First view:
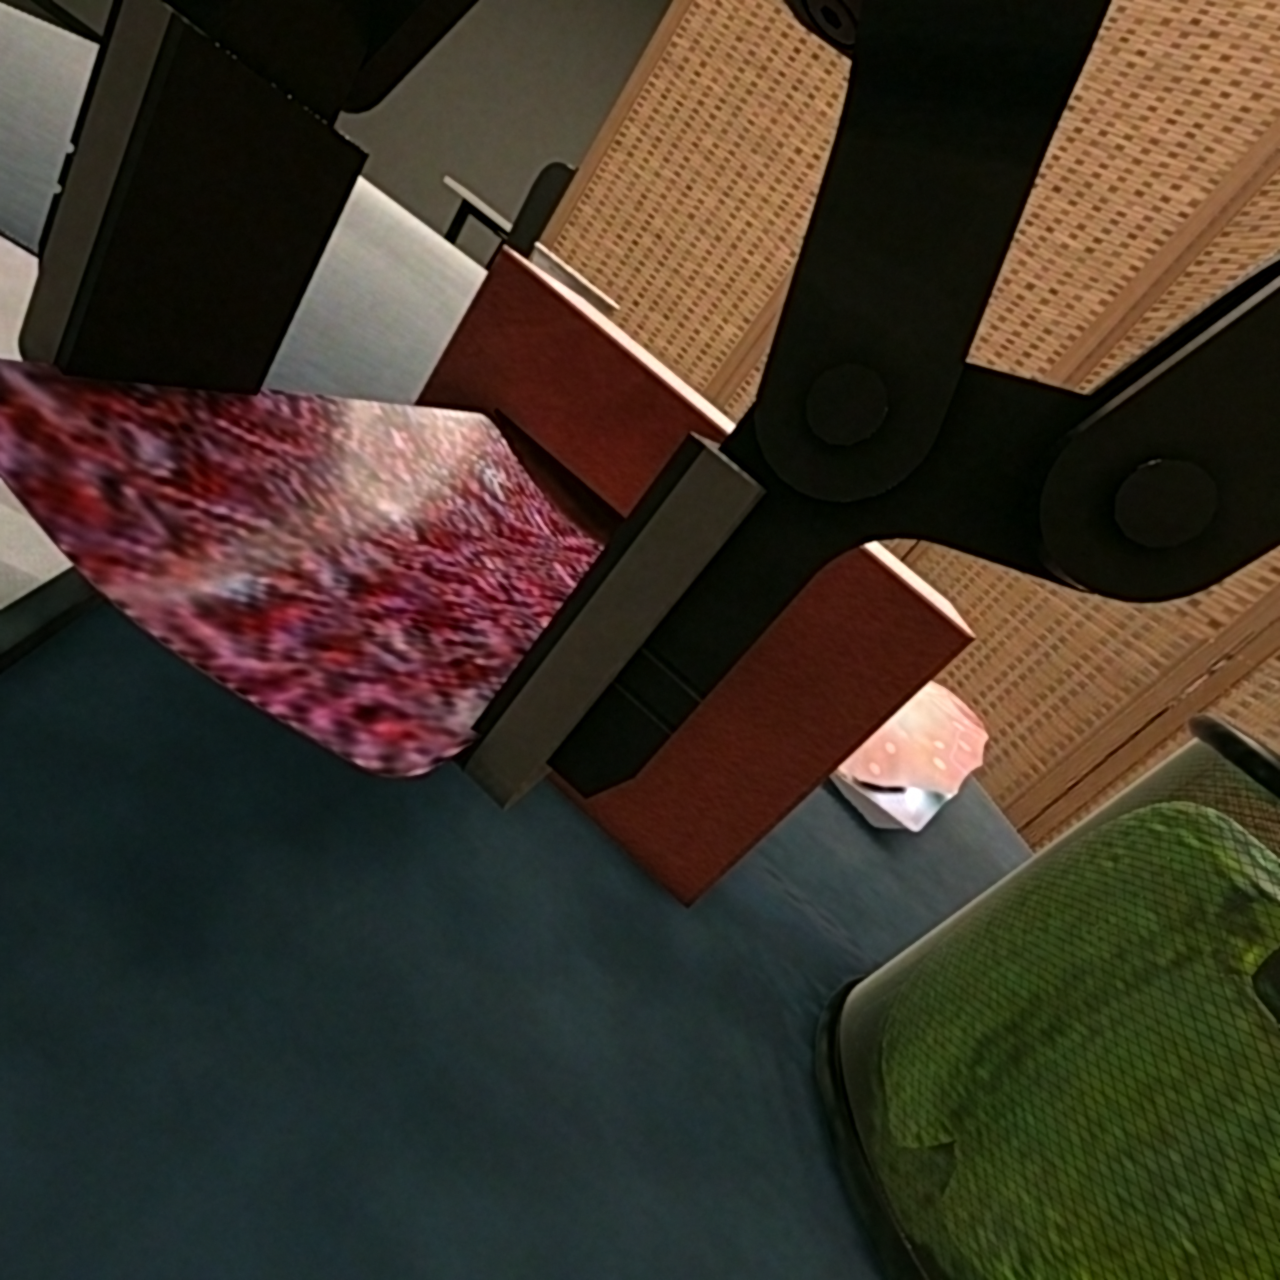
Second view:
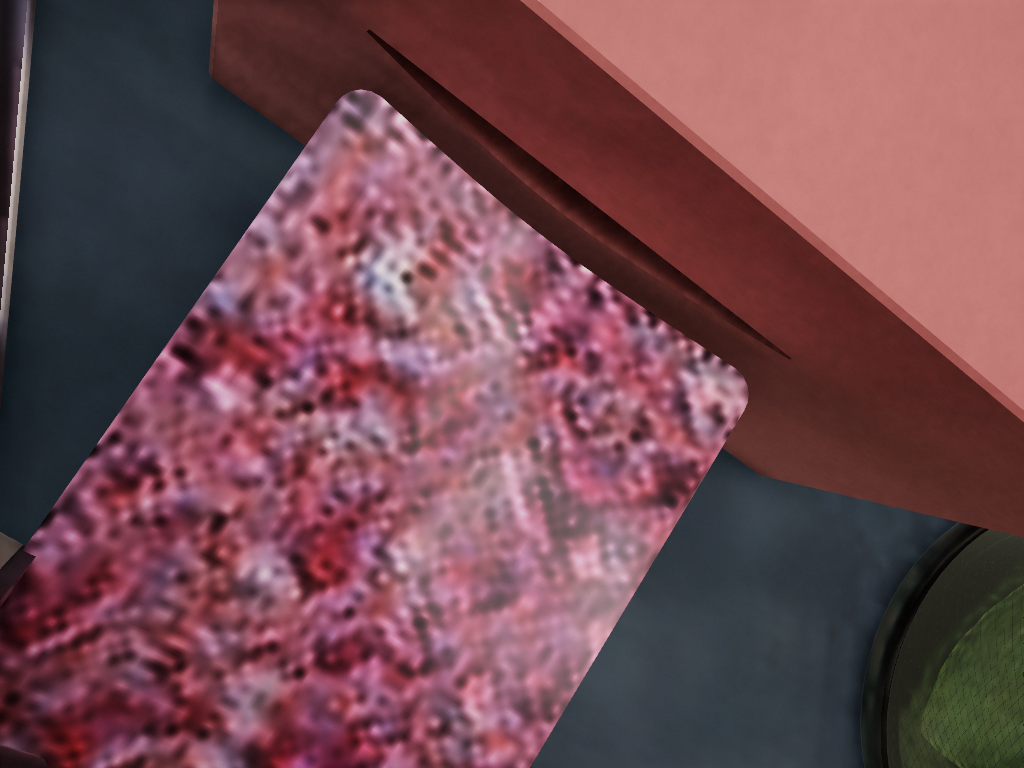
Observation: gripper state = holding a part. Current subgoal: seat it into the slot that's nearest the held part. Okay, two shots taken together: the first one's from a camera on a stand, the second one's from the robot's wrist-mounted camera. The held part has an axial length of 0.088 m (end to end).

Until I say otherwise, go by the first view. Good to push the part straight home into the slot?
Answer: Yes. It's lined up and straight, so push it straight in.
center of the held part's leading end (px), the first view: [580, 516]
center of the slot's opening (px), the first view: [588, 514]
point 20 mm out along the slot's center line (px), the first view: [545, 518]
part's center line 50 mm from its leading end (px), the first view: [425, 539]
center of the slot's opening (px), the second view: [582, 212]
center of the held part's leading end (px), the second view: [563, 242]
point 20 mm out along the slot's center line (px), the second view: [485, 365]
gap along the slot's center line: 4 mm
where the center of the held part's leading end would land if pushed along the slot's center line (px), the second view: [581, 213]
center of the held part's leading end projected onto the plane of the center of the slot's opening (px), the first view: [588, 515]
